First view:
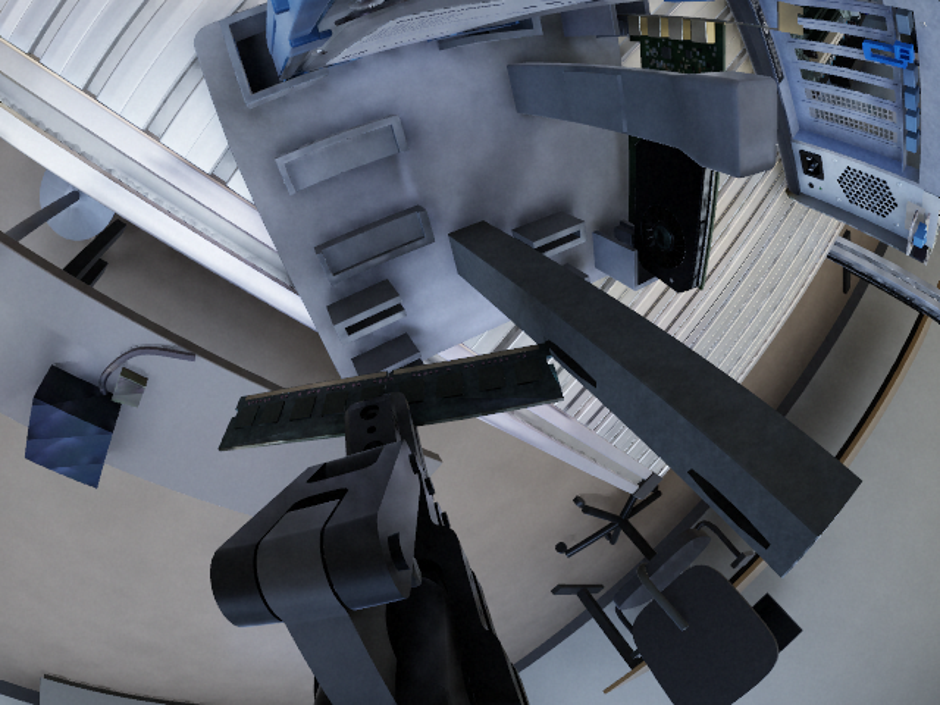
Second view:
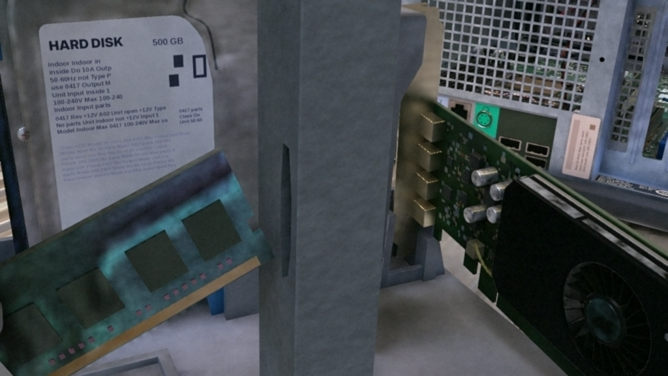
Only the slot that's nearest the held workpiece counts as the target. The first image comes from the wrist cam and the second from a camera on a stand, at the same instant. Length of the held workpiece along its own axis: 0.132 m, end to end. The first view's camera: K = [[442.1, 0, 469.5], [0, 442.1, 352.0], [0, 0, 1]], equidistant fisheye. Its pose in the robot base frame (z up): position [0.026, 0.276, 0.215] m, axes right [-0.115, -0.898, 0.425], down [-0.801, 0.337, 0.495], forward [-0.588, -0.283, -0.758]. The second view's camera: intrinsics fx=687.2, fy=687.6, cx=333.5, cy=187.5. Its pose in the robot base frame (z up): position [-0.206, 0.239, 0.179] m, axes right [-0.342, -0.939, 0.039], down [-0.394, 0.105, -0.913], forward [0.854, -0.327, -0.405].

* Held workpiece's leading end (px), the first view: (555, 369)
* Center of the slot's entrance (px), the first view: (568, 361)
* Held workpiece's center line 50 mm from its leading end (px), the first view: (417, 393)
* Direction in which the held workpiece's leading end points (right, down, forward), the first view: [0.98, -0.18, -0.08]
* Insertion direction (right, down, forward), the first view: [0.88, -0.42, 0.22]
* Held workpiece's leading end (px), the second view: (248, 204)
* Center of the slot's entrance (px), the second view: (285, 216)
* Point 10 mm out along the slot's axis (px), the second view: (243, 223)
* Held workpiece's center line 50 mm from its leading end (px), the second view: (34, 323)
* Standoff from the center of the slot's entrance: 8 mm
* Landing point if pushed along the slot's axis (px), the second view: (281, 199)
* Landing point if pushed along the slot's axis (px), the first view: (573, 360)

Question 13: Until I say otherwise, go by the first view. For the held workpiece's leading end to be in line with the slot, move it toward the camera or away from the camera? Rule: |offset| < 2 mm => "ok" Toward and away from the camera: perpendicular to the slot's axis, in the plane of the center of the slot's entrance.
Away

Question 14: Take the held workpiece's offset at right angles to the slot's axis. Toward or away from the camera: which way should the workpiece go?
Away from the camera

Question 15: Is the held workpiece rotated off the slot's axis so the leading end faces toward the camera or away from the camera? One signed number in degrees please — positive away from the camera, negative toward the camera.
-16

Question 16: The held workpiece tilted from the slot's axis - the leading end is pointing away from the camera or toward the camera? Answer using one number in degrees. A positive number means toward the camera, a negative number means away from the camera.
16

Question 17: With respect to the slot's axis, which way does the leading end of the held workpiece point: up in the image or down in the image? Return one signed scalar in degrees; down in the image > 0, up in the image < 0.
17

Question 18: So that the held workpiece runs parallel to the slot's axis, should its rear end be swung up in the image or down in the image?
Down

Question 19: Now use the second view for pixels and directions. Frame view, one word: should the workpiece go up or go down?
down
